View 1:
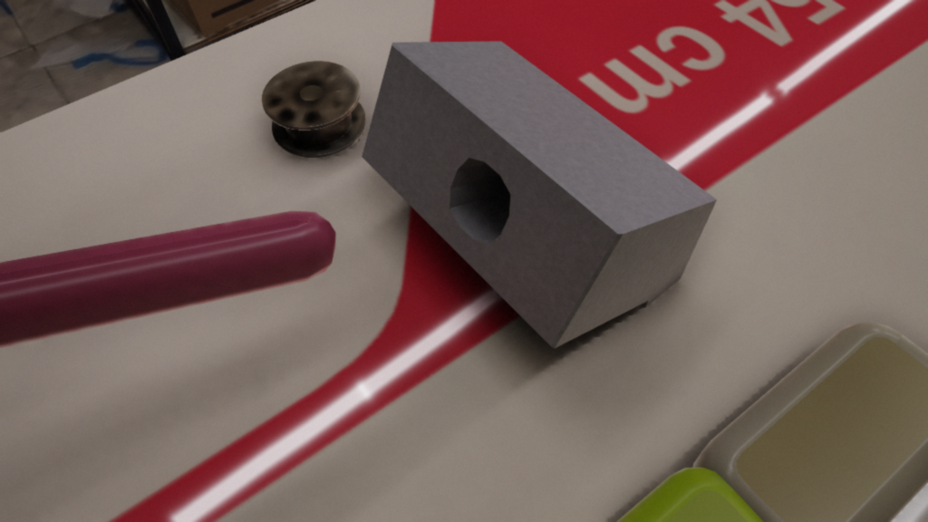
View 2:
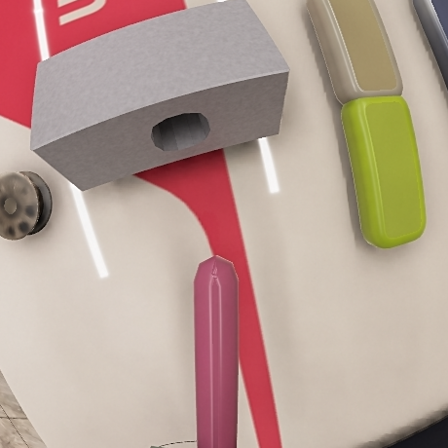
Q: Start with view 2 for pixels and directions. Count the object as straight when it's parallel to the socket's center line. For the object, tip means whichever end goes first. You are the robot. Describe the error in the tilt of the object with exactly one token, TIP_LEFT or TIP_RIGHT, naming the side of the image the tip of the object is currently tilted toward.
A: TIP_RIGHT
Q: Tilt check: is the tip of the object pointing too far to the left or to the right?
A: right
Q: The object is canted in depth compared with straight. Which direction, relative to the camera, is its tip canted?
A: Toward the camera
